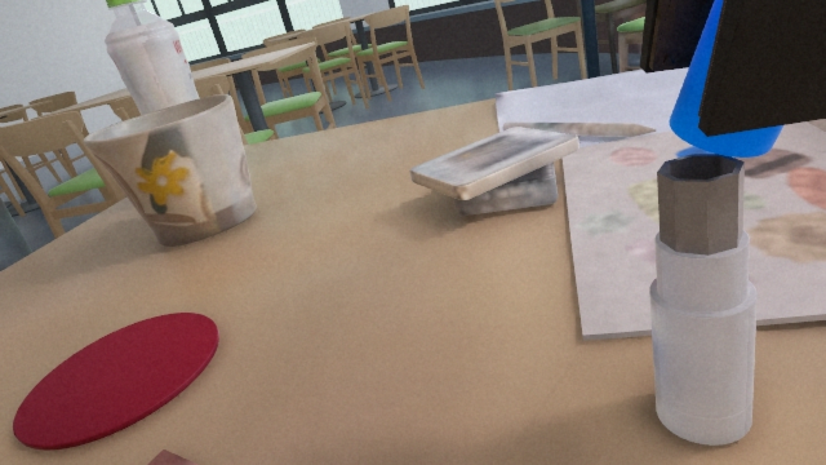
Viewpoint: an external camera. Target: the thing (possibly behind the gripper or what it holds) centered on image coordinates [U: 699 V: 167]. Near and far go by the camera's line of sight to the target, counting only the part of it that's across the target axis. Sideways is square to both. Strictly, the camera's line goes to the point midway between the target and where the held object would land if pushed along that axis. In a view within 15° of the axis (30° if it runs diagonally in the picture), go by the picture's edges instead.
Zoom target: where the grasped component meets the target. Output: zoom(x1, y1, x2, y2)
zoom(616, 20, 826, 230)
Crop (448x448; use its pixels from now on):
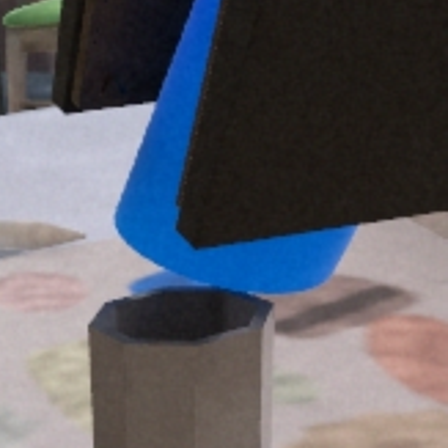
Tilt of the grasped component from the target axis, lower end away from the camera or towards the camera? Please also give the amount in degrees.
away, 7 degrees
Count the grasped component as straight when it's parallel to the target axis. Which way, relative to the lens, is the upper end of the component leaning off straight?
Toward the lens
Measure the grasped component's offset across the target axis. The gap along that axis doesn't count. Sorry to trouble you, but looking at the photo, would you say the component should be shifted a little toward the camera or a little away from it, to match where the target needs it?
toward
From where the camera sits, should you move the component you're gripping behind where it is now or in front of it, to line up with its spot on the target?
In front
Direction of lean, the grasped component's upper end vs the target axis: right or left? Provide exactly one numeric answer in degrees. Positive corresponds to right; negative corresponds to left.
20
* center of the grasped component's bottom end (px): [220, 241]
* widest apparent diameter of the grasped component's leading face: 226 px
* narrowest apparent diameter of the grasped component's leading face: 87 px
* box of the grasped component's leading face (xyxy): [113, 194, 333, 295]
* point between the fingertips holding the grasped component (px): [233, 140]
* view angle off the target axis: 68 degrees
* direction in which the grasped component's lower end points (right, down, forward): [-0.04, 0.77, 0.64]
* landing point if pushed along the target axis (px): [220, 279]
